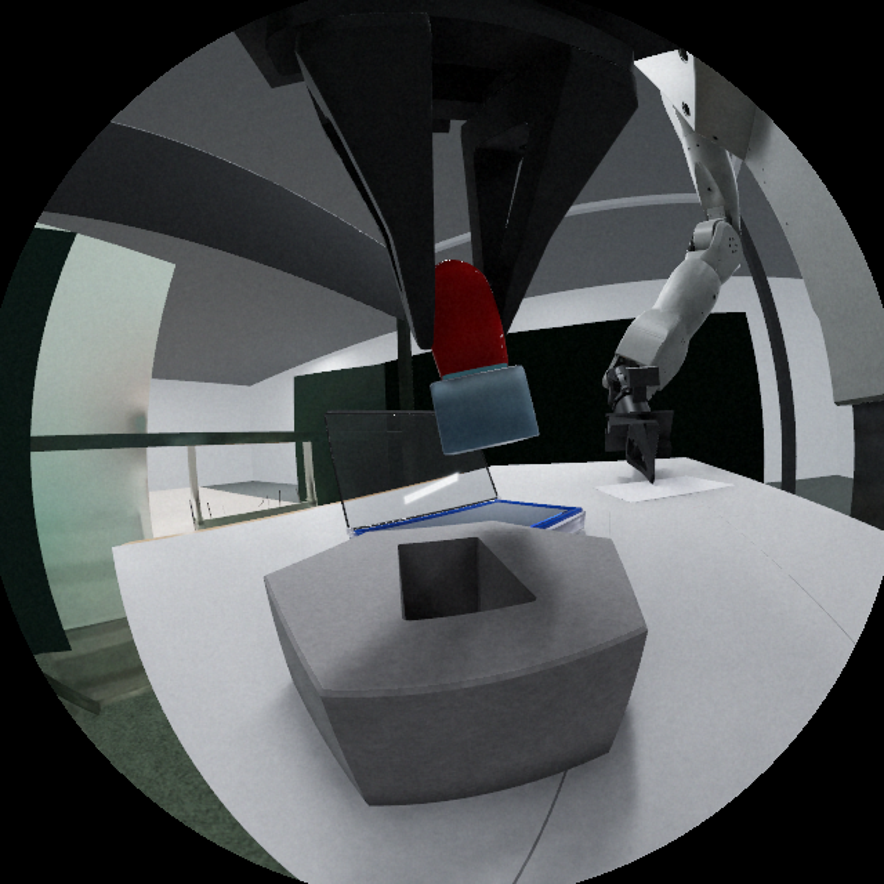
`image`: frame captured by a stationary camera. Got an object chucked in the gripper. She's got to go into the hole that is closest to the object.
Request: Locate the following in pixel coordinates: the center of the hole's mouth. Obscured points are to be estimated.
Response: [451, 567]

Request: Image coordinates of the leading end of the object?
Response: [486, 447]

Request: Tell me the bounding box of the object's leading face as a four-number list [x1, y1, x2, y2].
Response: [443, 434, 540, 455]

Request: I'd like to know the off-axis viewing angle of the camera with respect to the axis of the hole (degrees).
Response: 68 degrees

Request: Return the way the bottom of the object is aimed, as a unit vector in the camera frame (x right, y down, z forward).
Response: [0.20, 0.98, -0.06]

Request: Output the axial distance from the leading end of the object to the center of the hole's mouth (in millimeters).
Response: 29 mm

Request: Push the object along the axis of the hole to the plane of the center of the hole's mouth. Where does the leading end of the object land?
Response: [490, 540]

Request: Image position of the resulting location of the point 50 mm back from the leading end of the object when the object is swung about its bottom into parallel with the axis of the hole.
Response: [474, 294]

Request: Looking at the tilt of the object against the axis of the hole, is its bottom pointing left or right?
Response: Right

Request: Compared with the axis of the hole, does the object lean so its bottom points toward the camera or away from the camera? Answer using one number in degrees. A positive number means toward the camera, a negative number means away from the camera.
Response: 2

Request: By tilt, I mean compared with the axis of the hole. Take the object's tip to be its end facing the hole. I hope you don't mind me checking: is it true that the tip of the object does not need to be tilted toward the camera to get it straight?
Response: Yes

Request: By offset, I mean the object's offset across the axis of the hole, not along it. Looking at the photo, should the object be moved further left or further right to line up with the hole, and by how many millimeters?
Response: Further left, 11 mm

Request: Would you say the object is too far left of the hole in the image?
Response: No

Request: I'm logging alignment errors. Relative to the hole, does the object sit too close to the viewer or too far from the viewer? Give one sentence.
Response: It sits too far from the viewer.

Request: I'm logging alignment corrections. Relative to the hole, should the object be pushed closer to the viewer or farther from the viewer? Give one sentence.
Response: It should be pushed closer to the viewer.

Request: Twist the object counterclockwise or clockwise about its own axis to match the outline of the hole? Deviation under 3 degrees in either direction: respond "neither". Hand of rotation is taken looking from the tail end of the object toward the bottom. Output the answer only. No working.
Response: Counterclockwise

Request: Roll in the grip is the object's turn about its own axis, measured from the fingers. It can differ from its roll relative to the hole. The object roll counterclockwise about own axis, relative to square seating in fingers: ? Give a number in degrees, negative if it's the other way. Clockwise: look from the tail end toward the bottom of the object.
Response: -13
